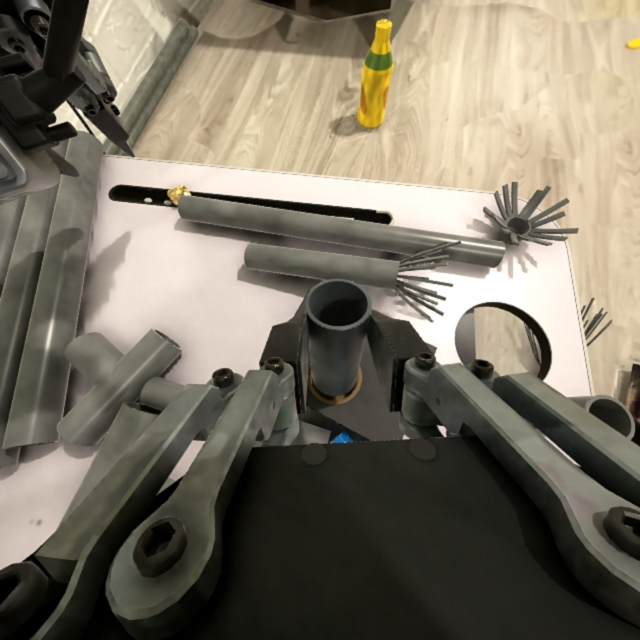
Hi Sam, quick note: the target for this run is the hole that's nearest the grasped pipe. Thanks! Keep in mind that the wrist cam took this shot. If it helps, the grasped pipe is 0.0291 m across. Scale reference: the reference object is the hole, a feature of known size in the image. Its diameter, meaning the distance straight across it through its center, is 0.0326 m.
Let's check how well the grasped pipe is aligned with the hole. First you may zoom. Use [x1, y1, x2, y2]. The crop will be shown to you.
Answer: [260, 250, 440, 430]
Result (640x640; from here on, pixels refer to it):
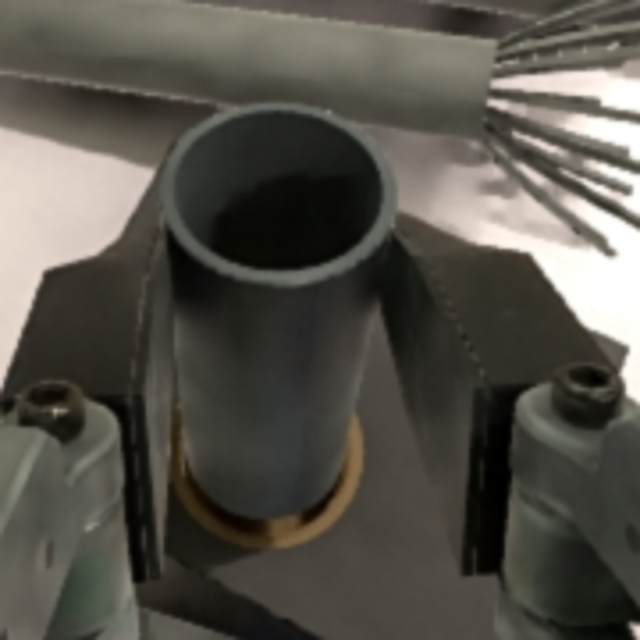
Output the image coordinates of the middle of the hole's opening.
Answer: (264, 446)
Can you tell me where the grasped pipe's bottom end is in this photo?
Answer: (265, 442)
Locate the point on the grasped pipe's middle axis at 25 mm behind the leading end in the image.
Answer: (268, 376)
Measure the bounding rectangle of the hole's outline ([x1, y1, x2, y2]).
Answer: [179, 362, 350, 536]
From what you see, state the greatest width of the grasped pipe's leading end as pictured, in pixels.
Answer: 159
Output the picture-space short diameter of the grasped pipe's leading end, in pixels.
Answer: 146
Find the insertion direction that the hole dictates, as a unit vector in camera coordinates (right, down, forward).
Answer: [0.03, 0.33, 0.94]
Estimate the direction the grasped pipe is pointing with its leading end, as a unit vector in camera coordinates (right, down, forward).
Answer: [0.02, 0.59, 0.81]
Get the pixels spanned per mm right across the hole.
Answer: 5.2
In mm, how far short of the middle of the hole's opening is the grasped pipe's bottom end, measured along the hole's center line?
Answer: Can't tell exactly when looking along the axis: roughly 0 to 16 mm. A look from the side would help.
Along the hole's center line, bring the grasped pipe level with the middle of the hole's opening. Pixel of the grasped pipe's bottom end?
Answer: (264, 448)
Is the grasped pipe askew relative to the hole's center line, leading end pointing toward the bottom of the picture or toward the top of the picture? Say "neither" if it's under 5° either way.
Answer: down
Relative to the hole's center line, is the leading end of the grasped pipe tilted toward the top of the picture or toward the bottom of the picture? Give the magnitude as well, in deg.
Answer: 17° down
